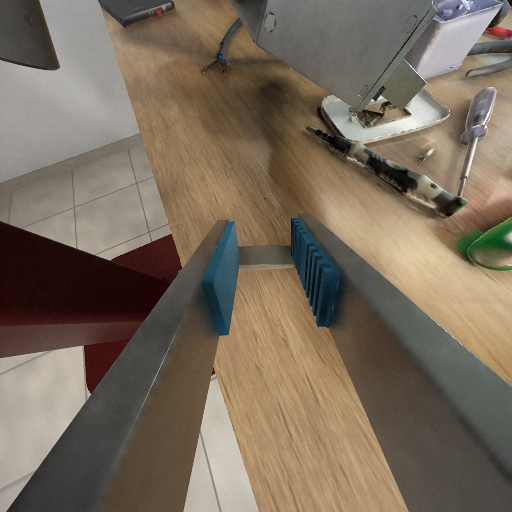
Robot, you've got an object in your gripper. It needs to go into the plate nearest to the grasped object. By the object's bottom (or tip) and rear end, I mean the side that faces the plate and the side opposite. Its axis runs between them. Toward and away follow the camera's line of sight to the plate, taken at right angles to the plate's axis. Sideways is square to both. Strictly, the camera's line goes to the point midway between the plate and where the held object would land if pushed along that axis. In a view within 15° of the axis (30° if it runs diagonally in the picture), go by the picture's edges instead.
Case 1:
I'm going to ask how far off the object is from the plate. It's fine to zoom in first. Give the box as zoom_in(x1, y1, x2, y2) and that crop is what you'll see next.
zoom_in(230, 0, 490, 260)
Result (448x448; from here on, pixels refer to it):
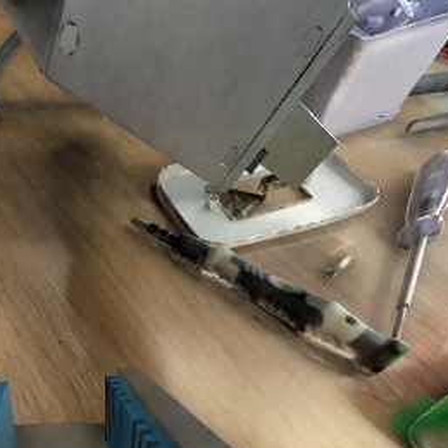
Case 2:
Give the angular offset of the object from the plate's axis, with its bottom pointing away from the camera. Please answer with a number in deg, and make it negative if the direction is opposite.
5
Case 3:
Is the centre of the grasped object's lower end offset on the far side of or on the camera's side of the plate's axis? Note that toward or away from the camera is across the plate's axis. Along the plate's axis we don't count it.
Camera's side
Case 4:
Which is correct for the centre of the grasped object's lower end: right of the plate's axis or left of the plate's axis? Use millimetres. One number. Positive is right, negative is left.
8.4
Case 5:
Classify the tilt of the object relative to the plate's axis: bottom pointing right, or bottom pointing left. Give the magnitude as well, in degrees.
Right, 7 degrees
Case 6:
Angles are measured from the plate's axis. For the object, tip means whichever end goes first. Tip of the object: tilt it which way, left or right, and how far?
7° to the left
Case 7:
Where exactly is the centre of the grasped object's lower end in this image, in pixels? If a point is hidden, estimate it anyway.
(276, 185)
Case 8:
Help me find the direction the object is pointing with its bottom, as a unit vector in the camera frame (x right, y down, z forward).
[0.22, 0.33, 0.92]
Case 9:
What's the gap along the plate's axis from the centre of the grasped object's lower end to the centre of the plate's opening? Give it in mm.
9.1 mm
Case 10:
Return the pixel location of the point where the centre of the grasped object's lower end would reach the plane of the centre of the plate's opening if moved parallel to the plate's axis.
(267, 202)
